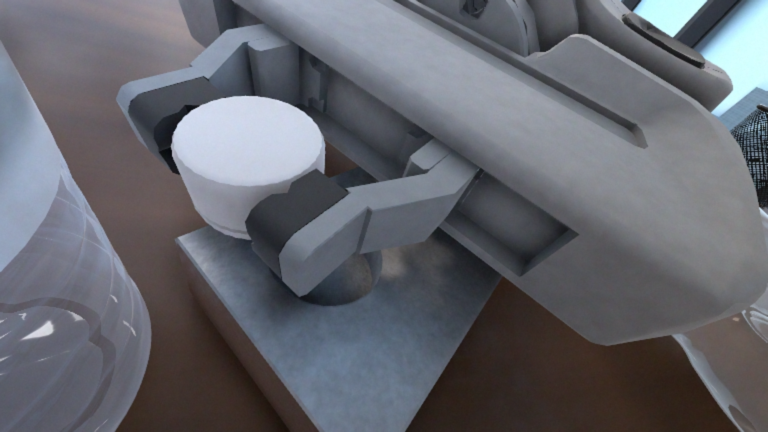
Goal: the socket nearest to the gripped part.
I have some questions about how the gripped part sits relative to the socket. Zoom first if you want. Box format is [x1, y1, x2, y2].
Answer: [60, 0, 470, 410]
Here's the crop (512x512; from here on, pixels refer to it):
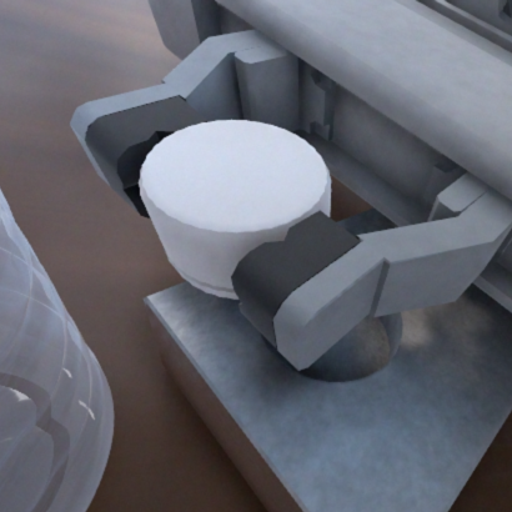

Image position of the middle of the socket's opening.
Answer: (334, 314)

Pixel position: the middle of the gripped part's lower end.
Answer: (253, 237)

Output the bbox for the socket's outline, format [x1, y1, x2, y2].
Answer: [257, 261, 402, 382]

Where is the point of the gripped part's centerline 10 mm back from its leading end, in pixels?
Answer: (247, 203)

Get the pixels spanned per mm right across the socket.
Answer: 4.5

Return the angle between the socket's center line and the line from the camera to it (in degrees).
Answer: 37

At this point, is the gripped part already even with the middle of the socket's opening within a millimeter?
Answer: no

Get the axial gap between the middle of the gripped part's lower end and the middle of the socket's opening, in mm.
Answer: 9.3

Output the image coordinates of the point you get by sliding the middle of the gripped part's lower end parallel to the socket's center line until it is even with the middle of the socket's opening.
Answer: (252, 266)

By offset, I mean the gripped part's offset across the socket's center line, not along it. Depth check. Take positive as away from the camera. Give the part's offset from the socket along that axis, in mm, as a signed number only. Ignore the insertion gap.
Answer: +10.3

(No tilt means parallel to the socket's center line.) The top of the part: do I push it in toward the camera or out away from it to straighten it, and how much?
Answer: Out away from the camera, 7 degrees
